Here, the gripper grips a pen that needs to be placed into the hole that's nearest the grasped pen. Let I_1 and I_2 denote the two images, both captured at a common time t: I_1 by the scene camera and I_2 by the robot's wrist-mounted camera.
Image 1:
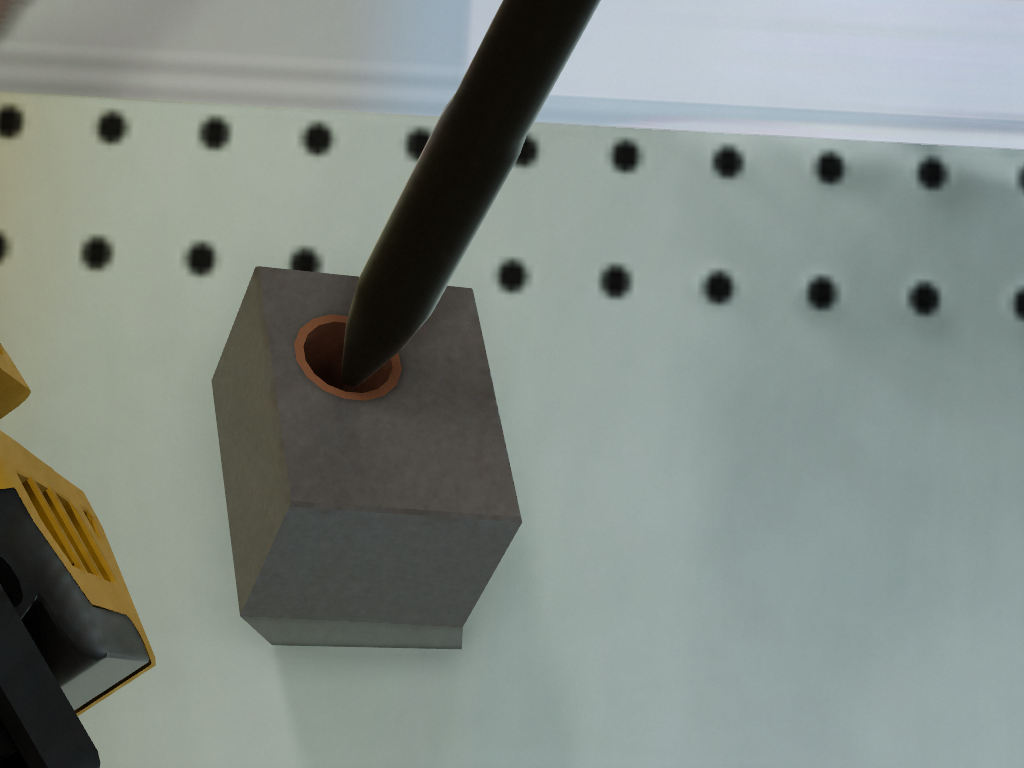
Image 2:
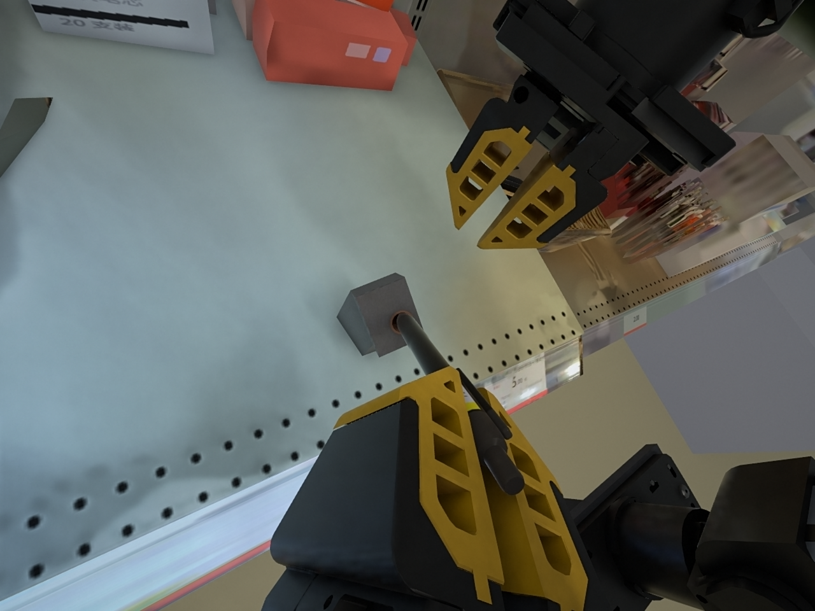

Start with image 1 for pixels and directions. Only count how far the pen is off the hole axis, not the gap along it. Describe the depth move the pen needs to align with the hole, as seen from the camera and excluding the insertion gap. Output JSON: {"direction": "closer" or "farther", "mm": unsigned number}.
{"direction": "farther", "mm": 4.8}
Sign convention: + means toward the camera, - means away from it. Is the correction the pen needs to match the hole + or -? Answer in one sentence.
The correction is -.
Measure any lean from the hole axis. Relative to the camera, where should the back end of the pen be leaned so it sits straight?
Toward the camera
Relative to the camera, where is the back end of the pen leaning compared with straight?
Away from the camera
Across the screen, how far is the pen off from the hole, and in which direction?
1.7 mm to the right
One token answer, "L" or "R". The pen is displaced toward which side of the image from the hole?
R
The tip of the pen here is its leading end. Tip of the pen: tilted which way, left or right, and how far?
2° to the left
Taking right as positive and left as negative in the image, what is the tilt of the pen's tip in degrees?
-2°
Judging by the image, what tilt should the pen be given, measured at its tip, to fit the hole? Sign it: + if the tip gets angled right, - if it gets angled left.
2°
